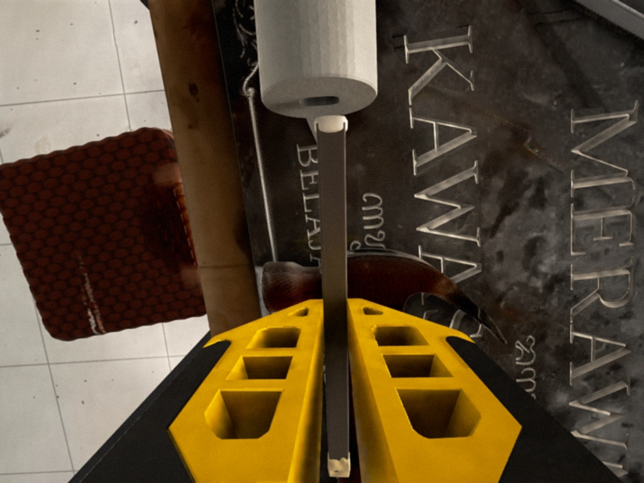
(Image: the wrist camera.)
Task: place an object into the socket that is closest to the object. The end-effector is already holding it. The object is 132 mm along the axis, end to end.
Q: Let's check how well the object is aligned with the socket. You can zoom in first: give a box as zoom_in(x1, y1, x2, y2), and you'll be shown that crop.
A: zoom_in(220, 50, 420, 250)
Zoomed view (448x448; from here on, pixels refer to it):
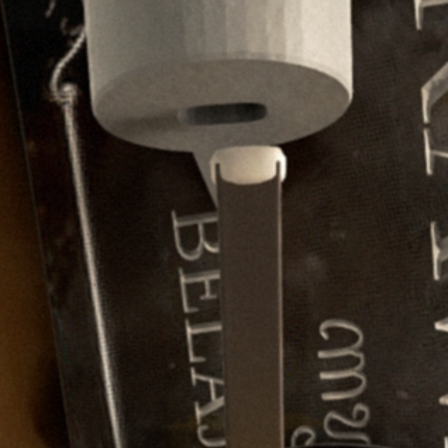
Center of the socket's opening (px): (222, 114)
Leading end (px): (247, 148)
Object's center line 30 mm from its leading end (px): (253, 384)
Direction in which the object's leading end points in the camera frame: [-0.03, -0.97, -0.24]
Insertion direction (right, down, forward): [-0.05, -0.99, -0.14]
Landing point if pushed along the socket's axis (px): (245, 108)
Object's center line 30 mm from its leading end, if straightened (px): (258, 386)
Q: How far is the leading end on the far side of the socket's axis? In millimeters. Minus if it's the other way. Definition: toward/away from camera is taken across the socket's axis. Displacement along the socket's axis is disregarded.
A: -1.7
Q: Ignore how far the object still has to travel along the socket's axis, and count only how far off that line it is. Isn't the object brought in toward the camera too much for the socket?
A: Yes
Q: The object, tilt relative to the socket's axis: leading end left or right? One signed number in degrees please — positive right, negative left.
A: 1
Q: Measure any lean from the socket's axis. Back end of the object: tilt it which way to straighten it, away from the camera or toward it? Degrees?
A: Toward the camera, 6°
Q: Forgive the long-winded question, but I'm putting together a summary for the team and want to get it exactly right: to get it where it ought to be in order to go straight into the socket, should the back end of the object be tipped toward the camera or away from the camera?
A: Toward
